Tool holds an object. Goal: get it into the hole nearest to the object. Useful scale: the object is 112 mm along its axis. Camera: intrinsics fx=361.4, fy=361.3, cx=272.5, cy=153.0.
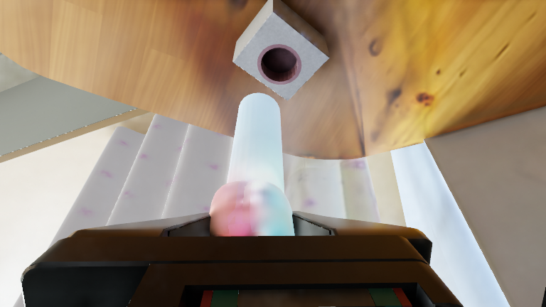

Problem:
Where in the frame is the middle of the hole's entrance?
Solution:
[279, 65]
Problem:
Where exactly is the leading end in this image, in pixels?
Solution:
[259, 110]
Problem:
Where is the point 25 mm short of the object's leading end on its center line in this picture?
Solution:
[257, 132]
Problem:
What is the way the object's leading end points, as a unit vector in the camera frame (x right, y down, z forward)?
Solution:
[0.00, -0.55, 0.83]
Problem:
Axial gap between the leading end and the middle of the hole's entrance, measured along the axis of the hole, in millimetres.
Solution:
52.6 mm
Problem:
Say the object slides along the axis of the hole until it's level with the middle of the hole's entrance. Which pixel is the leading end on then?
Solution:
[261, 69]
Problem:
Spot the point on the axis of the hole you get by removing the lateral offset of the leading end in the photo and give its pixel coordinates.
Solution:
[280, 106]
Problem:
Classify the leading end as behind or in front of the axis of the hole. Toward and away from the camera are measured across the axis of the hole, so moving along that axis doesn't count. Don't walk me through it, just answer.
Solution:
behind
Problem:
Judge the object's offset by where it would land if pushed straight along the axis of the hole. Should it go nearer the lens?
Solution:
Yes
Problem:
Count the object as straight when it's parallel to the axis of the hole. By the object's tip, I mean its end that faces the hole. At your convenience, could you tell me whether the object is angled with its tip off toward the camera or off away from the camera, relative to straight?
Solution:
Away
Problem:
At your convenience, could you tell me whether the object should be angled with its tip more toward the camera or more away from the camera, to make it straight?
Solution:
Toward
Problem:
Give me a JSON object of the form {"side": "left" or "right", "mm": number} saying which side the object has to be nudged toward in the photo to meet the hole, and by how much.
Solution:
{"side": "right", "mm": 12.0}
